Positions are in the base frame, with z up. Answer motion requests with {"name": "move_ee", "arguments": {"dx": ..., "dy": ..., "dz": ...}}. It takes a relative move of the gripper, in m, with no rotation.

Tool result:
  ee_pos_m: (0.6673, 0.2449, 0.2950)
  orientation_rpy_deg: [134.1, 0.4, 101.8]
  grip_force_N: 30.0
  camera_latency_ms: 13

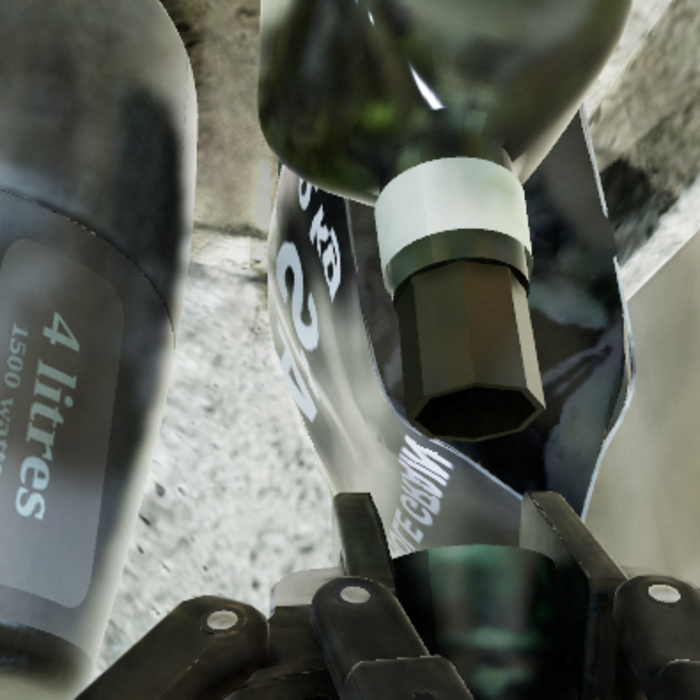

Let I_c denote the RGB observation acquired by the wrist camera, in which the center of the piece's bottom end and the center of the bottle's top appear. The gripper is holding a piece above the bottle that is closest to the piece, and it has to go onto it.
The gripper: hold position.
{"name": "move_ee", "arguments": {"dx": 0.0000, "dy": 0.0000, "dz": 0.0000}}
